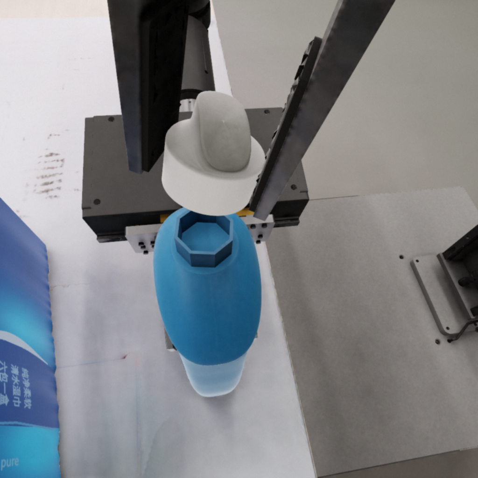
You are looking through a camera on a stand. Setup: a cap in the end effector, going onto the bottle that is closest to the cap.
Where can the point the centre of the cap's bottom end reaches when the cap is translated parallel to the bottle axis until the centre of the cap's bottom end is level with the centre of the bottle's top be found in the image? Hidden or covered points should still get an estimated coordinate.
(209, 231)
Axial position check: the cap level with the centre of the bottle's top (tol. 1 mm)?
no
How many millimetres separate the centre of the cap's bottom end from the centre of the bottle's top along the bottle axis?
32 mm
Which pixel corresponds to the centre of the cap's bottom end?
(207, 184)
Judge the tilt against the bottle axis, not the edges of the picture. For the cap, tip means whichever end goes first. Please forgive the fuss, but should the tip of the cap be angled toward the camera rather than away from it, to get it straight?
No
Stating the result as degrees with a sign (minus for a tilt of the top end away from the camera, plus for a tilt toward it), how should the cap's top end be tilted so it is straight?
+12°
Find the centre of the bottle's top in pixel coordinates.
(204, 228)
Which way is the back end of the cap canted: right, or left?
It's canted right.
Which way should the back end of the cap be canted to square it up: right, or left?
It should be canted left.
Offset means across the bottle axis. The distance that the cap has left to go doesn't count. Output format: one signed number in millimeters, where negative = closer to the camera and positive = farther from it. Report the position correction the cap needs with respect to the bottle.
1
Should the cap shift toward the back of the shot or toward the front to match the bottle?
Toward the back
